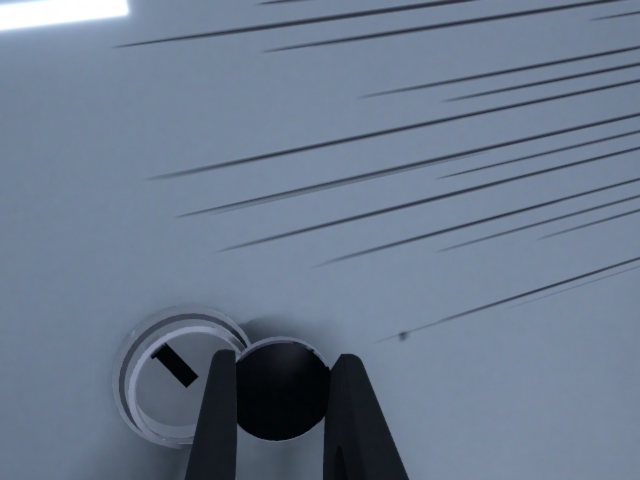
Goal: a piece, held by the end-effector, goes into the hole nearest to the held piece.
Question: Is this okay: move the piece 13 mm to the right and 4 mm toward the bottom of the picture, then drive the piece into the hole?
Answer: Not yet. That move goes the wrong way. Swing the piece's tail end 12 degrees to the right and 3 degrees toward the top of the picture, pivoting on its leading end. Move the piece 13 mm to the left and 4 mm toward the bottom of the picture. Then push it straight in.
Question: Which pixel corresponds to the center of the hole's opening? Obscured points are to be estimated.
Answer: (193, 388)
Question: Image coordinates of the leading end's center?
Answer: (278, 385)
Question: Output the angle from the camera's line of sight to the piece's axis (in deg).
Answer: 25 degrees
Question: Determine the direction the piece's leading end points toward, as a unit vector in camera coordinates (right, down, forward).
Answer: [-0.17, -0.21, 0.96]
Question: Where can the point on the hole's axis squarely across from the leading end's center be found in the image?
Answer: (210, 414)
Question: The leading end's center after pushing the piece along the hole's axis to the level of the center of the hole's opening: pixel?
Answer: (256, 362)
